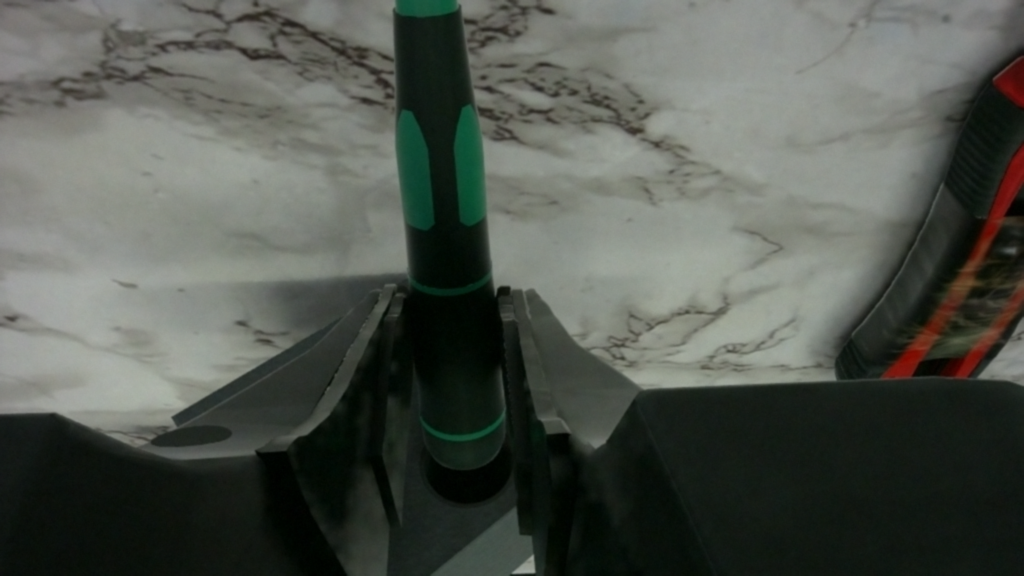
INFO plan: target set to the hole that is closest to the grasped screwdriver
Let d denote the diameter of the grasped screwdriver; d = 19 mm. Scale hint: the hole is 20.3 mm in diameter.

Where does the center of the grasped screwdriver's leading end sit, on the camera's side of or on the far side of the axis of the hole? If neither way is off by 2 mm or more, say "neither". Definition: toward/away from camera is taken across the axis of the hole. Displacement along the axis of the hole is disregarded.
far side

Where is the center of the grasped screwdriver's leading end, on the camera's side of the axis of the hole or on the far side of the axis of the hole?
far side

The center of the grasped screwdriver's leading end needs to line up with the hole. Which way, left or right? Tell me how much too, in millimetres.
right, 0.3 mm

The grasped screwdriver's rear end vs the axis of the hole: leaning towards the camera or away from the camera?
away
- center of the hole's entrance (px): (468, 461)
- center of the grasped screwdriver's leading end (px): (465, 444)
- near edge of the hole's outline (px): (472, 503)
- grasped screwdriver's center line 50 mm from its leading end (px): (449, 262)
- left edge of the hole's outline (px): (424, 466)
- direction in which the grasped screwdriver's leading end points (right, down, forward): [0.03, 0.82, 0.57]
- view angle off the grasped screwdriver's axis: 43°
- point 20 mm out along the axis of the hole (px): (464, 416)
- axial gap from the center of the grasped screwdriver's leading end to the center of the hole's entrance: 2.2 mm
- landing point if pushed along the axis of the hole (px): (466, 449)
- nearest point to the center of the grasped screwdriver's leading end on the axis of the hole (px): (468, 457)
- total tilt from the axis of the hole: 14°
